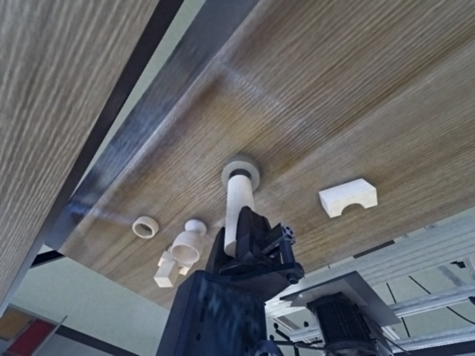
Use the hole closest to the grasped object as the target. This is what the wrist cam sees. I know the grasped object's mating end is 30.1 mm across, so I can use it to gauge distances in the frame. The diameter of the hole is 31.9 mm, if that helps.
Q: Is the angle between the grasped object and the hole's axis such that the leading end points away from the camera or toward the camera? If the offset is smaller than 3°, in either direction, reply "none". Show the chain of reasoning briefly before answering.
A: If it were straight, the grasped object would be seen about 29° from end-on
It's seen about 36° from end-on
Its rear end leans 36 - 29 = 7° away from the camera, so its leading end points toward the camera
Answer: toward
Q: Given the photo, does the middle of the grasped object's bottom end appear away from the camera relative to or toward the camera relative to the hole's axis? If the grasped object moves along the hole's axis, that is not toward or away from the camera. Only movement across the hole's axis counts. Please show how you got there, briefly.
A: Leading end at (239,184), hole at (240,179)
Gap along the axis ≈ 8.2 mm
Pushed straight in, it lands at (239,181)
Its miss has a component of 2.2 px away from the camera
Scale that way ≈ 0.65 px/mm
Offset = 2.2 / 0.65 = 3.4 mm
Answer: away
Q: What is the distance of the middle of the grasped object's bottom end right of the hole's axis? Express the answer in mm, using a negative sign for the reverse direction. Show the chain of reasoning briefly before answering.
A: Leading end at (239,184), hole at (240,179)
Gap along the axis ≈ 8.2 mm
Pushed straight in, it lands at (239,181)
Its miss has a component of 0.3 px left
Scale that way ≈ 0.73 px/mm
Offset = 0.3 / 0.73 = 0.4 mm
Answer: -0.4
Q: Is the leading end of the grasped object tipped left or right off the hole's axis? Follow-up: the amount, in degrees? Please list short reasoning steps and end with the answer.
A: Leading end at (239,184)
30 mm back along its center line: (240,199)
If it were straight, that would be at (237,197)
The difference has a component of 2.5 px right
At about 0.87 px/mm, that's 2.5 / 0.87 = 2.9 mm
Its rear end leans asin(2.9 / 30) = 6° that way, so its leading end points left
Answer: left, 6°
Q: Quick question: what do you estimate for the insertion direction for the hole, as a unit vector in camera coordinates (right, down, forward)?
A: [0.07, -0.45, 0.89]
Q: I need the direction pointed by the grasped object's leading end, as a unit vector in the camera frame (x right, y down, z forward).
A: [-0.02, -0.56, 0.83]
